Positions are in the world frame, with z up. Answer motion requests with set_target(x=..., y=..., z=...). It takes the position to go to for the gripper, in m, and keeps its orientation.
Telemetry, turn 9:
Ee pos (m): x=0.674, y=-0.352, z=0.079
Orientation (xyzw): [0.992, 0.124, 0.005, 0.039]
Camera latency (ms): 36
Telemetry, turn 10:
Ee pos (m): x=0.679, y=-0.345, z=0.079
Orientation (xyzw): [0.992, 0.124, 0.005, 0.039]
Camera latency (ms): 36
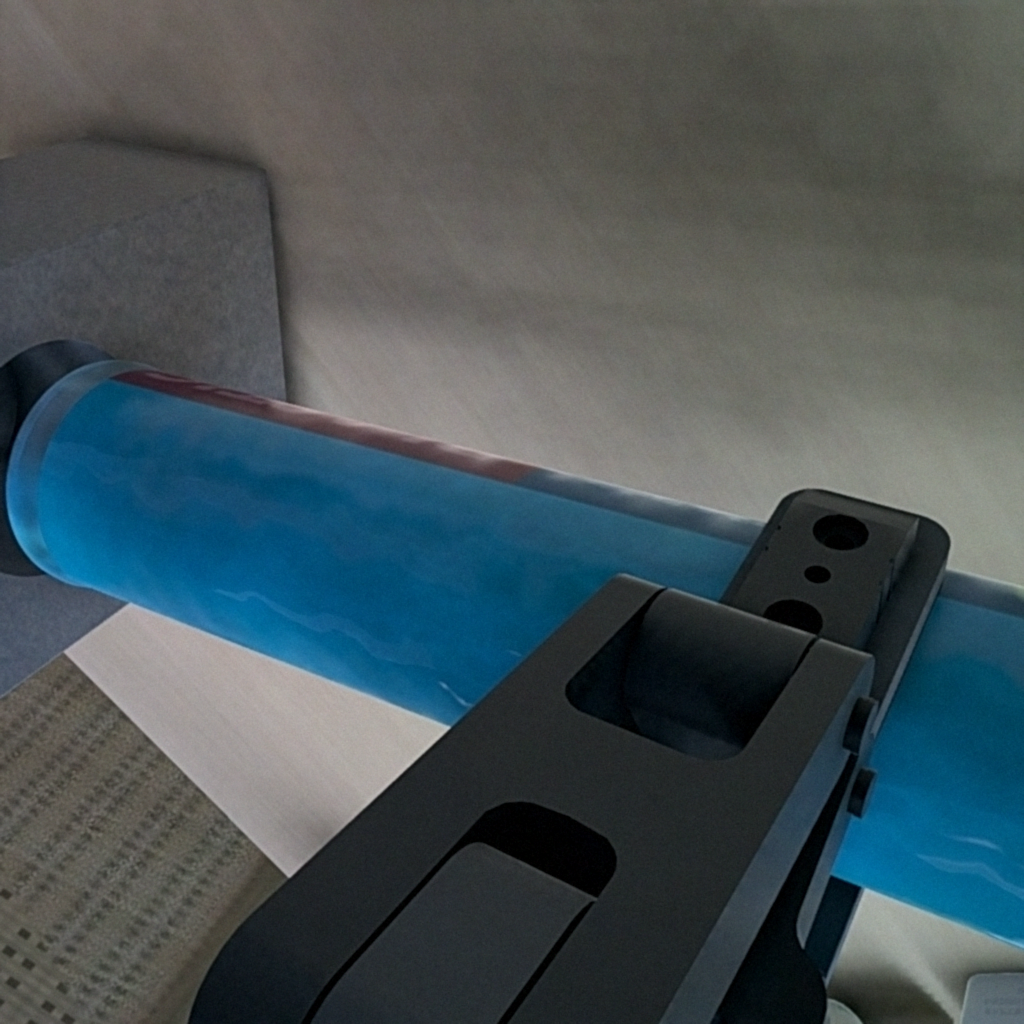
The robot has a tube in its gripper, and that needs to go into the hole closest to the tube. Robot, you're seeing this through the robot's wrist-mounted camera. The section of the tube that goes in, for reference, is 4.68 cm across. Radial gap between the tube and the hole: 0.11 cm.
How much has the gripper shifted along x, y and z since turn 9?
x=0.005, y=0.007, z=0.000
